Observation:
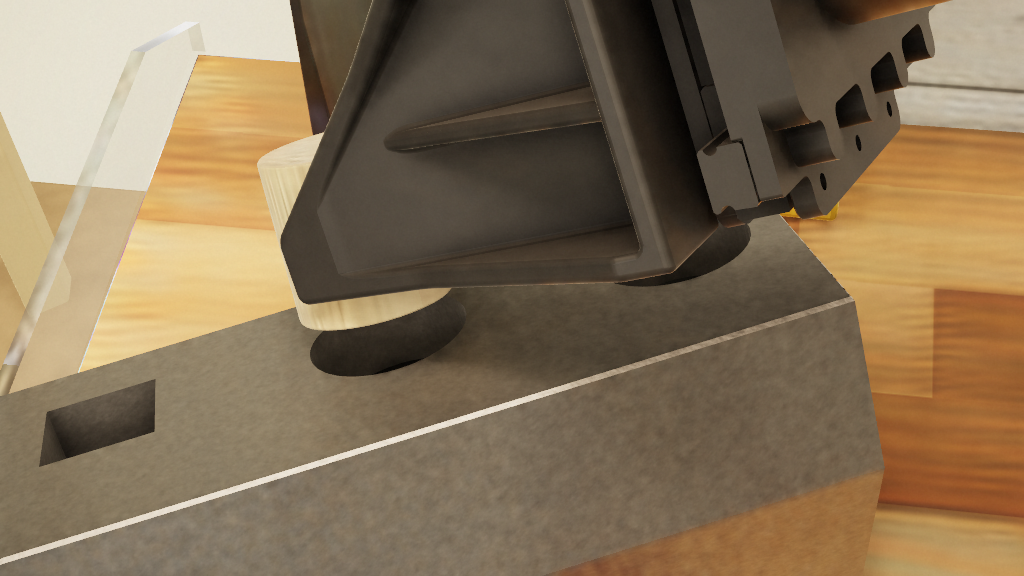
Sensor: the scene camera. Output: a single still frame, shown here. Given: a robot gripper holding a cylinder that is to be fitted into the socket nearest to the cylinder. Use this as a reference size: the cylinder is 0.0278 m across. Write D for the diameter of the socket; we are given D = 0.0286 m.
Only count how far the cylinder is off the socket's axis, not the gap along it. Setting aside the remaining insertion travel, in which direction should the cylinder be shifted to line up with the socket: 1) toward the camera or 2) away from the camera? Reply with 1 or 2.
1
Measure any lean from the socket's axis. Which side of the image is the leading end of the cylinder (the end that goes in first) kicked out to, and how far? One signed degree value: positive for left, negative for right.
3°
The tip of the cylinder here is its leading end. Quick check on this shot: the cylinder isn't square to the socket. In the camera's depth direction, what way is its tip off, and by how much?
Toward the camera, 10°
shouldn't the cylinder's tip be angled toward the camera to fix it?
no
